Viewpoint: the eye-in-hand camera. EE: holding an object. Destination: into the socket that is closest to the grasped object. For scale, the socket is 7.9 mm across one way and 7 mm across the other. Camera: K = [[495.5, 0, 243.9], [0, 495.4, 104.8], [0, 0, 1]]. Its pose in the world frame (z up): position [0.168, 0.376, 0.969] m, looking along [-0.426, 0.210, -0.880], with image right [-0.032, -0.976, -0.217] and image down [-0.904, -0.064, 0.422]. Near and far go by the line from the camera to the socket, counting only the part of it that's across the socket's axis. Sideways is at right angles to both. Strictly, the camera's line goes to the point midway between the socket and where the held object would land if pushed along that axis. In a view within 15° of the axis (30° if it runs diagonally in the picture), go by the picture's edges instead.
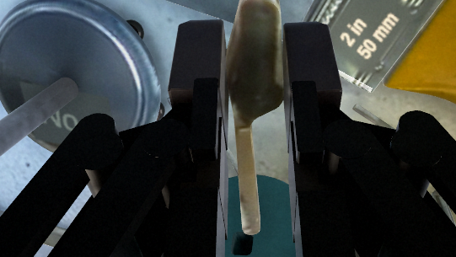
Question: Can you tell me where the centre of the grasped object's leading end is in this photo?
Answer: x=251, y=227

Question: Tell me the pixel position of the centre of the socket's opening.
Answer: x=242, y=243

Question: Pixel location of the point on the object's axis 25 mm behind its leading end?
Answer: x=246, y=158

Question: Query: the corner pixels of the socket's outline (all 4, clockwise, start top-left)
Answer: x=233, y=231, x=254, y=232, x=251, y=255, x=229, y=254

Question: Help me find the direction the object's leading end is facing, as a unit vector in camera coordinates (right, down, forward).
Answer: [0.06, 0.79, 0.62]

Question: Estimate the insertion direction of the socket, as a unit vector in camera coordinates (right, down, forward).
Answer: [0.23, 0.60, 0.77]

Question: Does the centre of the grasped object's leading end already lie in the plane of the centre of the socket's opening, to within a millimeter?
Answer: no

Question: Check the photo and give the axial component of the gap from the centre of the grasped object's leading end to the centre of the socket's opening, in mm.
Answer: 30

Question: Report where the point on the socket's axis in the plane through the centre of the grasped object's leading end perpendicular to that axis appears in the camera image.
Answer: x=216, y=200

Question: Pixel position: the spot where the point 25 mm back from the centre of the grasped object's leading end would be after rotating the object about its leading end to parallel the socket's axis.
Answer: x=227, y=181

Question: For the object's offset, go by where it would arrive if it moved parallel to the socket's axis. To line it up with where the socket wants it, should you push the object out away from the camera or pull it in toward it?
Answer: Push out

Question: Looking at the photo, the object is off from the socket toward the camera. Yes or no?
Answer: Yes

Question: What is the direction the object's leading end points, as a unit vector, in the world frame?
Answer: [-0.97, 0.02, -0.22]

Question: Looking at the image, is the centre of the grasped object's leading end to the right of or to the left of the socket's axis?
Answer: right

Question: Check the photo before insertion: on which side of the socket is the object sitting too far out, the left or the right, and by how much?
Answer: The right, 5 mm

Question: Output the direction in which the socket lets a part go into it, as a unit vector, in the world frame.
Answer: [-0.88, -0.10, -0.47]

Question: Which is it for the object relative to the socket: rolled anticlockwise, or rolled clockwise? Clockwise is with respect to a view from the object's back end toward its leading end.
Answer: anticlockwise

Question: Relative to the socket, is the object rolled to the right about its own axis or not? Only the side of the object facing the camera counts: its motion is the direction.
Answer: yes

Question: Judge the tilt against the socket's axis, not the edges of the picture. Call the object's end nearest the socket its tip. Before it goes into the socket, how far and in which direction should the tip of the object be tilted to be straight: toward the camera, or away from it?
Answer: 8° away from the camera

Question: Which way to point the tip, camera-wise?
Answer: Away from the camera.

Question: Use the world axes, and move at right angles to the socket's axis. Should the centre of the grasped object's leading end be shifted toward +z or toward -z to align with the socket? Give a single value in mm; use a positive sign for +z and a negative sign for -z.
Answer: -7

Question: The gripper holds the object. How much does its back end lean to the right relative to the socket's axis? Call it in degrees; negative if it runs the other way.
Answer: +15

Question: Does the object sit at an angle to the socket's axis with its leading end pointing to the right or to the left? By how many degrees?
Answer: 15° left

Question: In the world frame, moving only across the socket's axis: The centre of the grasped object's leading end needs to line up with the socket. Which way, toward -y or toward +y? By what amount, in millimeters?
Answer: 11 mm +y
